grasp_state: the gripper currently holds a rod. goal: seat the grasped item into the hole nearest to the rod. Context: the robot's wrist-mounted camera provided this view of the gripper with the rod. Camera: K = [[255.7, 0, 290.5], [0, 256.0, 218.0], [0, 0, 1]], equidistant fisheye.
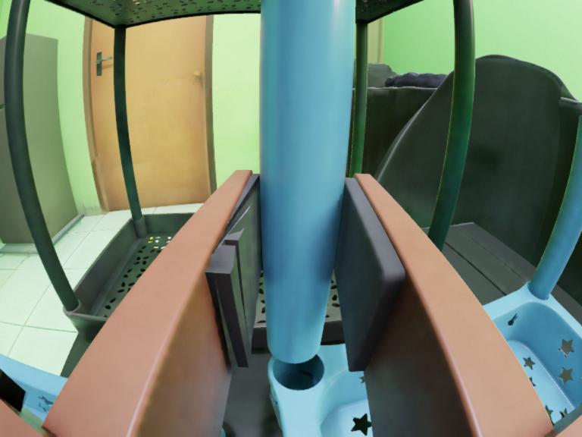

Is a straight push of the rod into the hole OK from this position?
No. Swing the rod's top 3.6° toward the camera, pivoting on its lower end. Shift the rod 2.3 mm right and 0.7 mm toward the camera. Then slide it straight in.
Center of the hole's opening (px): (298, 367)
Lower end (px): (293, 344)
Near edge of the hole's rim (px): (296, 390)
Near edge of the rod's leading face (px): (291, 365)
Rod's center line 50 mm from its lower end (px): (301, 202)
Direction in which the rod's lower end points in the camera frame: [-0.03, 0.93, 0.38]
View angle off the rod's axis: 39.5°
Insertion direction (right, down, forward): [-0.02, 0.90, 0.44]
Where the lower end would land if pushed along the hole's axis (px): (292, 366)
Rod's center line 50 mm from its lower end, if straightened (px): (300, 207)
